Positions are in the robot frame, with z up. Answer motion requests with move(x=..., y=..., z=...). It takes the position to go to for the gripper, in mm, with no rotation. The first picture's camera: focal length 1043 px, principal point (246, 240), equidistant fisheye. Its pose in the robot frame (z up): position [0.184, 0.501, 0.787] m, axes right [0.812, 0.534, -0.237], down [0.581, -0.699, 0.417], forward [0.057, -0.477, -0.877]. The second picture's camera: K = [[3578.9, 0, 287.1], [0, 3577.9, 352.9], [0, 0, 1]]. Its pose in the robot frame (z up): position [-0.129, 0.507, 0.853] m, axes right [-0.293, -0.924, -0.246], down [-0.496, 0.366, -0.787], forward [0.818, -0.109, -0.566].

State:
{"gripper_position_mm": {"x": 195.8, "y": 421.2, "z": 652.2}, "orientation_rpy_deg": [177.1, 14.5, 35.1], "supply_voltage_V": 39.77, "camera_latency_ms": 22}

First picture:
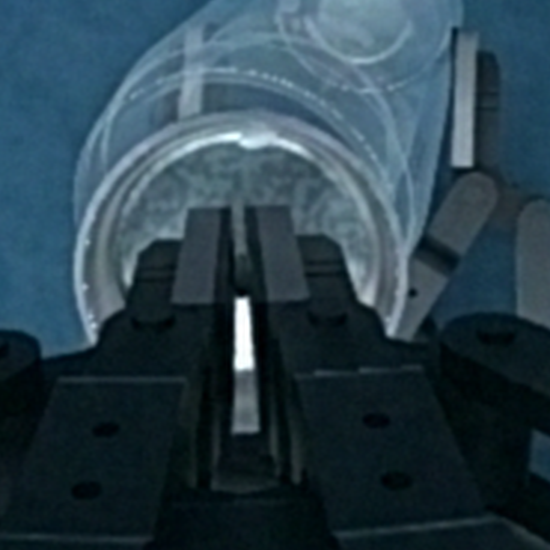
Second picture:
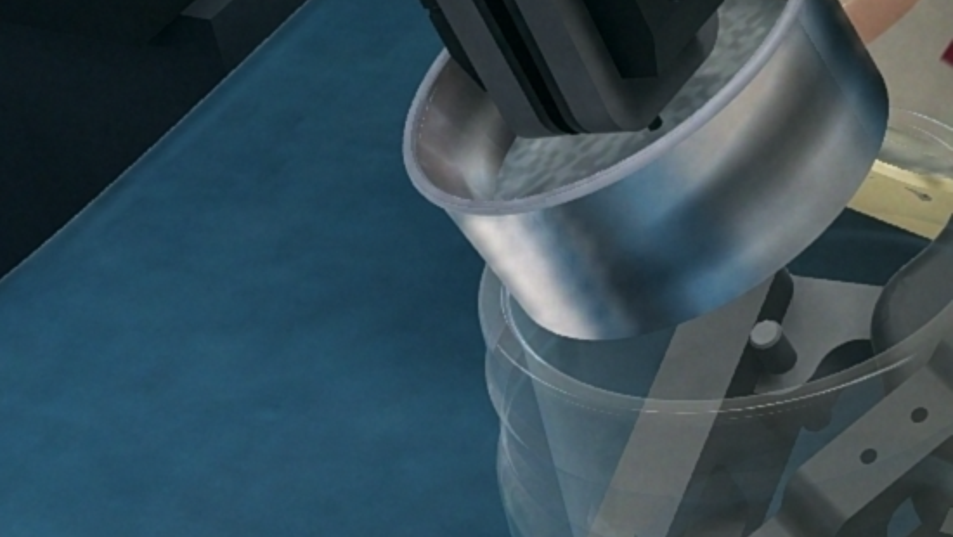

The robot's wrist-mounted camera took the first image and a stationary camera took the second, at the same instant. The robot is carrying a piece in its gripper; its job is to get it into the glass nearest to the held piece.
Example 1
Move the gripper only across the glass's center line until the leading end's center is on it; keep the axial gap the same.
move(x=193.3, y=418.3, z=652.2)
